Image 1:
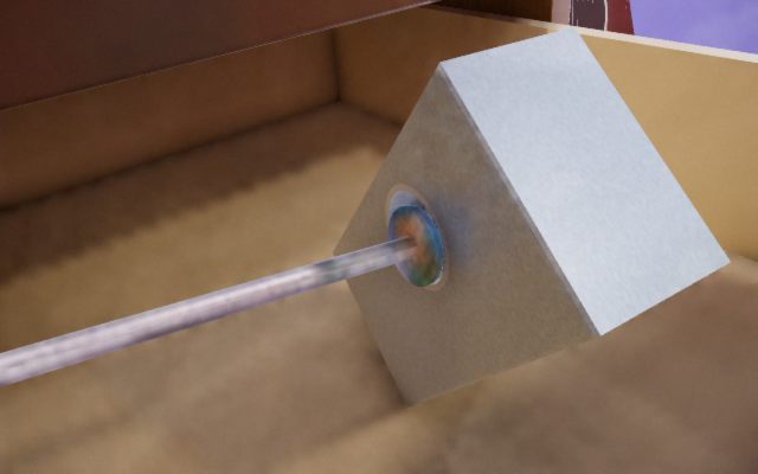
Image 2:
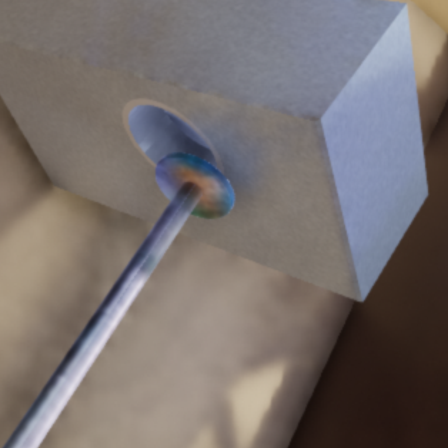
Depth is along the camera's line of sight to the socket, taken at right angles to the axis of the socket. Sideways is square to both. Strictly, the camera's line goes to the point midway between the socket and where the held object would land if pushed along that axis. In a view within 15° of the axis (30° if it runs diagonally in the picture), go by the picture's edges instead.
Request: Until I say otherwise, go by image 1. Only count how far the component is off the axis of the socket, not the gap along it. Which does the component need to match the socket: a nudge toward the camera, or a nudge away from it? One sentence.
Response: It needs a nudge away from the camera.
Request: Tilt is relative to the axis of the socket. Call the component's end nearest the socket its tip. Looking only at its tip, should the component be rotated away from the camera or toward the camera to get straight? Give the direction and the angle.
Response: Toward the camera, 7°
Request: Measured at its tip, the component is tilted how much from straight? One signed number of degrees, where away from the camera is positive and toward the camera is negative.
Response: +7°
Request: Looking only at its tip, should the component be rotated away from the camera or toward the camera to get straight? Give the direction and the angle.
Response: Toward the camera, 7°
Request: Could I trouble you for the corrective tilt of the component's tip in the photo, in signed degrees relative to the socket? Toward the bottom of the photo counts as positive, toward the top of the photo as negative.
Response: -5°
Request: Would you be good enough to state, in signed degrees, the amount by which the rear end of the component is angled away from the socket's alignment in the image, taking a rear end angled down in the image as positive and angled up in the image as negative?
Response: -5°
